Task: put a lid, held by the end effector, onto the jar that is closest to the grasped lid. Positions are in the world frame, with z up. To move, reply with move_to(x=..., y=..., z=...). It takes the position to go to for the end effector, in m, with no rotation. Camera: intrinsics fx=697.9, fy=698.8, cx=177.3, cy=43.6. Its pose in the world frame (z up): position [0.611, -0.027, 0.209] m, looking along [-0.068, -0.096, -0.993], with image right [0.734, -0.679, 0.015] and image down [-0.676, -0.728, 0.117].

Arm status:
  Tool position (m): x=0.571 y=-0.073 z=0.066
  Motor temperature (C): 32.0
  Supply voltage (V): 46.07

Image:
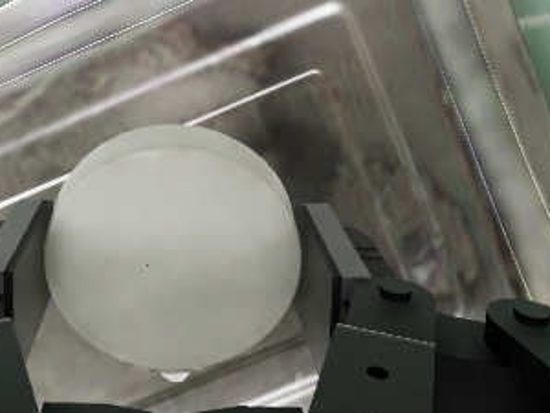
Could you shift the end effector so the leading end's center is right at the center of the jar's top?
move_to(x=0.558, y=-0.086, z=0.053)
